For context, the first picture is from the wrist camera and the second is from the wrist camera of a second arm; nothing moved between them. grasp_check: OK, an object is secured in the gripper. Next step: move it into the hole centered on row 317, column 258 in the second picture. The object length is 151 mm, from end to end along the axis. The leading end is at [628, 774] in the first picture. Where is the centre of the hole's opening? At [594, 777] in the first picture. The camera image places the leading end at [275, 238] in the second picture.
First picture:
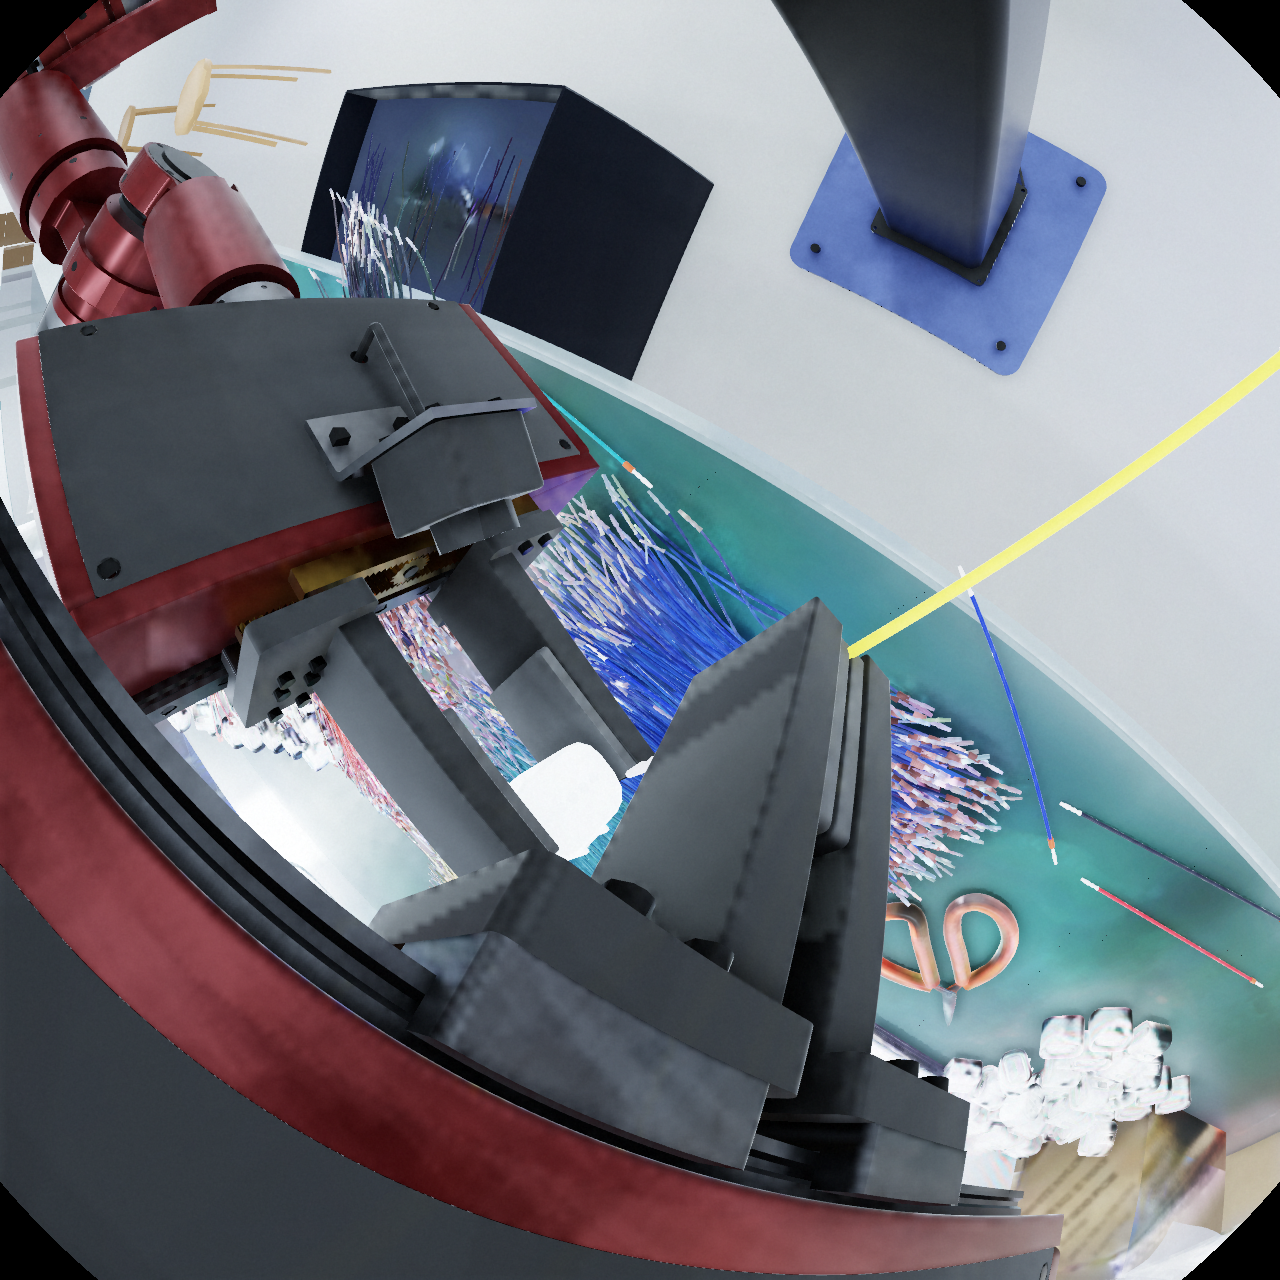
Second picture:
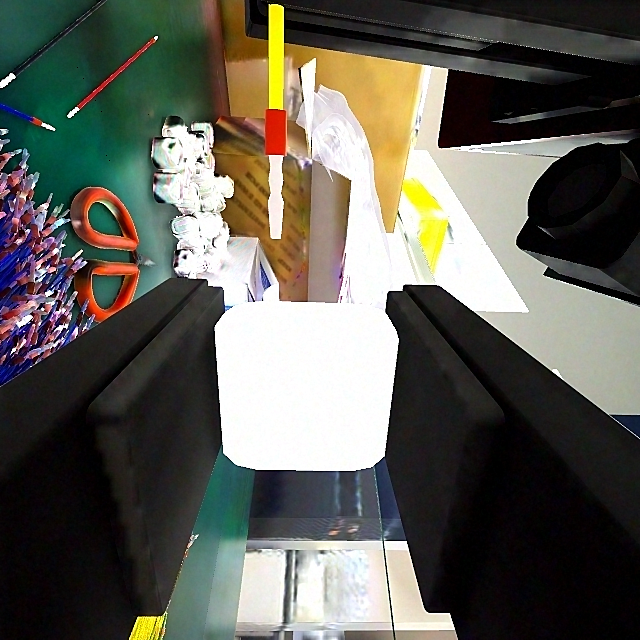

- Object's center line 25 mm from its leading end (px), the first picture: [711, 730]
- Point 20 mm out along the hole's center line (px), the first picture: [650, 748]
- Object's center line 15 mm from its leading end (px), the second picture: [276, 132]
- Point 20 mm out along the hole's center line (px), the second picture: [255, 188]
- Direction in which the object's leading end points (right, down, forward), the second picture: [-0.05, 0.93, 0.37]
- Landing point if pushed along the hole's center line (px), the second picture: [276, 313]
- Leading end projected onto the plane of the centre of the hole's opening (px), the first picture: [593, 791]

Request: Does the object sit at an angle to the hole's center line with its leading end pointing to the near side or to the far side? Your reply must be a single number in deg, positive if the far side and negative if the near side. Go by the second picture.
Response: 1

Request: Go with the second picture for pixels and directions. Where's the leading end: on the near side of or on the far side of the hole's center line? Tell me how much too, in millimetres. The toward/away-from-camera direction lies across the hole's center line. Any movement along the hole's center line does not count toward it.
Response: Far side, 2 mm

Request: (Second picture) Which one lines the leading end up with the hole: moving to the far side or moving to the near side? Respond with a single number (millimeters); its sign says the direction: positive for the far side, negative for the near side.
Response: -2

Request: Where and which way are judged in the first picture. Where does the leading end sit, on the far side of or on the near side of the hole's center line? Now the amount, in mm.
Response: Near side, 2 mm

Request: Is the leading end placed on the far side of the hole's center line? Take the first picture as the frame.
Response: No

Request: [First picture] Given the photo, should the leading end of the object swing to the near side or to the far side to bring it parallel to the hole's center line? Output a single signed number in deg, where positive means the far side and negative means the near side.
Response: -1

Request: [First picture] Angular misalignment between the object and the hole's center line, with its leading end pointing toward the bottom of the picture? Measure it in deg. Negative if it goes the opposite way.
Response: 1
